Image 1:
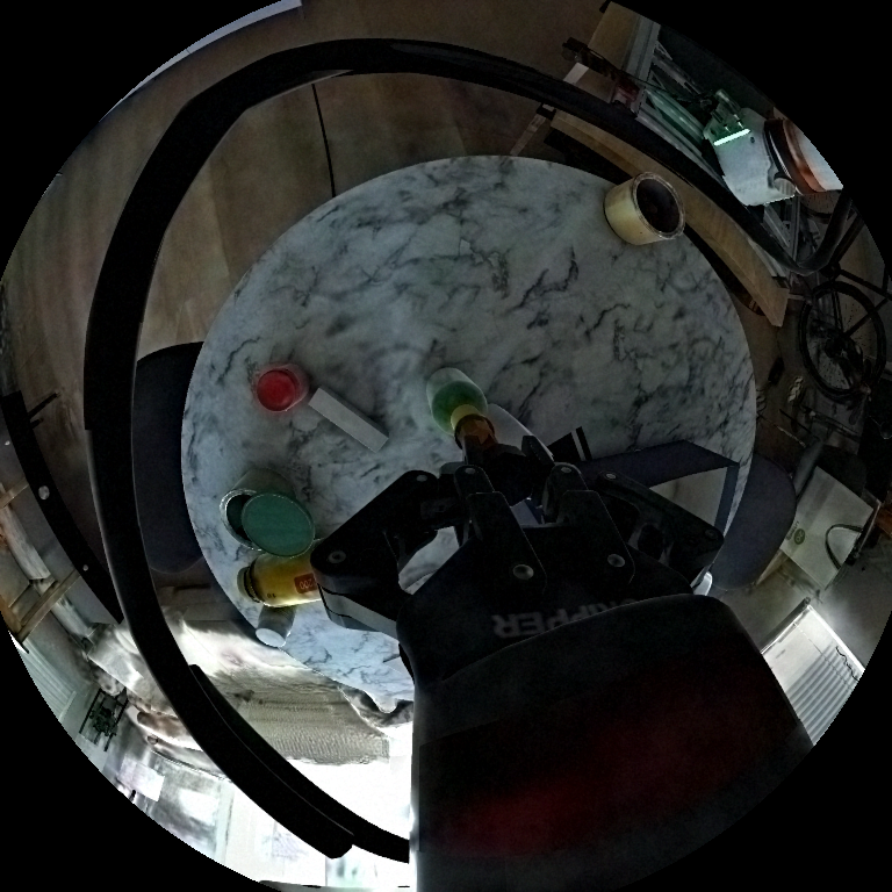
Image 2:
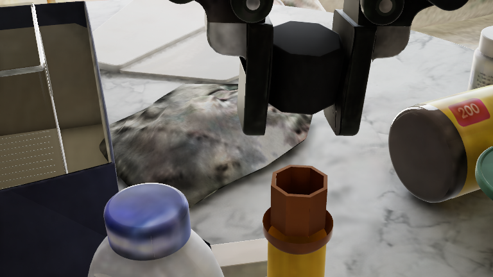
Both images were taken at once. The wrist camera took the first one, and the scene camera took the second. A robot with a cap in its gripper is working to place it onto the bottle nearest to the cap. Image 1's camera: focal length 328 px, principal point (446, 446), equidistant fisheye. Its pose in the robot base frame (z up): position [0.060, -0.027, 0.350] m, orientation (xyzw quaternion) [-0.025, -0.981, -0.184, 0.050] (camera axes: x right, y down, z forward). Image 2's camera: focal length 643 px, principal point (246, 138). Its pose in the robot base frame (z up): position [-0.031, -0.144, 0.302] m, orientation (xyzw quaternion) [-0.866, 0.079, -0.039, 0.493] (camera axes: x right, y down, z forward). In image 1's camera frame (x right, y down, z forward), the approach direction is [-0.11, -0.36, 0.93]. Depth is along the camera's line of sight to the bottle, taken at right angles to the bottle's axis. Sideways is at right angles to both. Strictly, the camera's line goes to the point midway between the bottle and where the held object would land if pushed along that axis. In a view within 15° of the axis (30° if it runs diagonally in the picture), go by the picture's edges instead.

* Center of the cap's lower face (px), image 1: (499, 467)
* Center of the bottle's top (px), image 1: (480, 444)
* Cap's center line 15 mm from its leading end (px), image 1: (506, 477)
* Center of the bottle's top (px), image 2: (299, 180)
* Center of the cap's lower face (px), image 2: (296, 94)
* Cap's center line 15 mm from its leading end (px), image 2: (302, 55)
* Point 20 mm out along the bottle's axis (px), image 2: (301, 133)
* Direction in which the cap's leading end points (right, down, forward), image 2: [-0.07, 0.79, 0.61]
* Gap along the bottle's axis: 36.2 mm
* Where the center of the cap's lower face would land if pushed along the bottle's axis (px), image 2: (293, 183)
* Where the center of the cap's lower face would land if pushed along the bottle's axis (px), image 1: (484, 442)
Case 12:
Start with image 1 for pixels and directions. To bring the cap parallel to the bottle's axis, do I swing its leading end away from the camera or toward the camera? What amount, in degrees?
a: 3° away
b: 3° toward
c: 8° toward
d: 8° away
c
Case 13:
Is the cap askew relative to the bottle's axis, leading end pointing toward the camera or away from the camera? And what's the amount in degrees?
8° away
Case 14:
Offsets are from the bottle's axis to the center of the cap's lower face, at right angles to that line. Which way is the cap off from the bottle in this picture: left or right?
right
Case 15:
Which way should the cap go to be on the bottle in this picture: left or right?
left
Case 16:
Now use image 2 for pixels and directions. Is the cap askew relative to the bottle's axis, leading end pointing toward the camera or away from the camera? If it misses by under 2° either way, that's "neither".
Away
